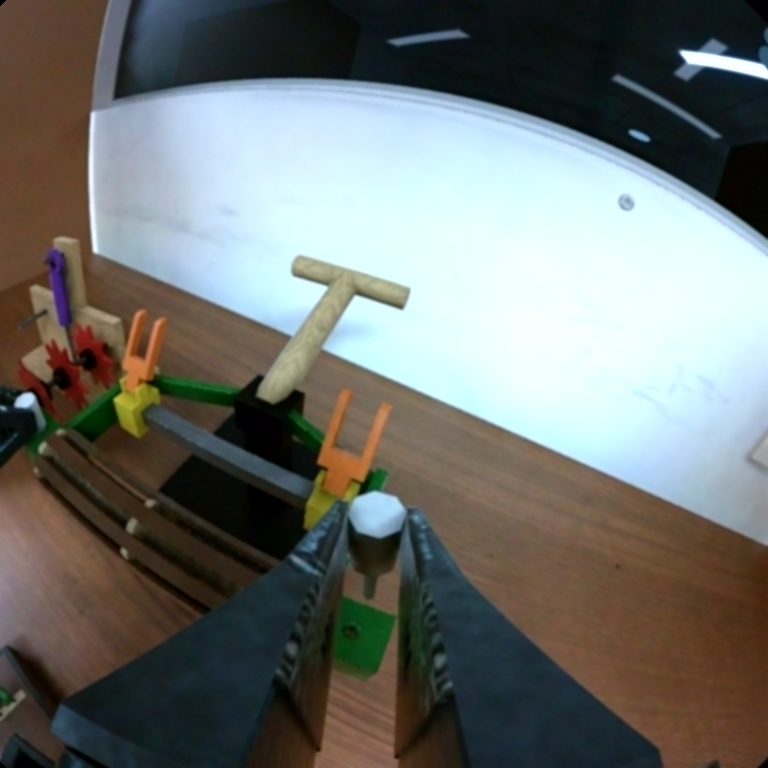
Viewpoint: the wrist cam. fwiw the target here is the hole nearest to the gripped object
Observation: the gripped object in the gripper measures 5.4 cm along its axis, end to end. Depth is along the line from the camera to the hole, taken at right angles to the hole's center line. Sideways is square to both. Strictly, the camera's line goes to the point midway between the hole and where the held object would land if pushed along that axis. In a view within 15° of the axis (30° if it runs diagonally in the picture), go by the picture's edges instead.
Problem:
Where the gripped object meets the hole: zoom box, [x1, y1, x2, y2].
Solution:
[320, 550, 420, 650]
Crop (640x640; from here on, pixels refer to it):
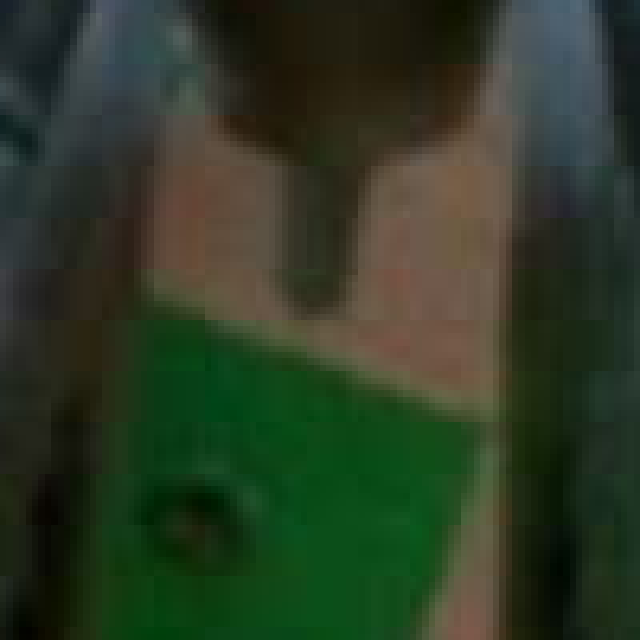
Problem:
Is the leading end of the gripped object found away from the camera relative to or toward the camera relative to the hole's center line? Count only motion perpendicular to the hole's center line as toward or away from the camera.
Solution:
away
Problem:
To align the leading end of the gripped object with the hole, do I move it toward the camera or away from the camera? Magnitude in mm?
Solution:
toward, 6.2 mm
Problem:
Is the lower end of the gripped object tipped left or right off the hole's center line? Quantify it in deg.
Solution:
right, 8°
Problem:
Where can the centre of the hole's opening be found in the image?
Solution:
(201, 516)
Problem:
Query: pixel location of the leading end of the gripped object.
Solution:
(311, 309)
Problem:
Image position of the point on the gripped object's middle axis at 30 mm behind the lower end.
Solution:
(337, 62)
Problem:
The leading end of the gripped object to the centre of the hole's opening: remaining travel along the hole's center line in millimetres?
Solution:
26.2 mm
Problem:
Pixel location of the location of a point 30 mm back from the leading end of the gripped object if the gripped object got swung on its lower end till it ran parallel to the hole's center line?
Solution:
(427, 92)
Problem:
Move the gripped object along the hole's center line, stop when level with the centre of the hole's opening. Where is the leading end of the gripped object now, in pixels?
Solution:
(240, 440)
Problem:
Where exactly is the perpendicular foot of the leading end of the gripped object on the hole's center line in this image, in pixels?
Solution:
(267, 398)
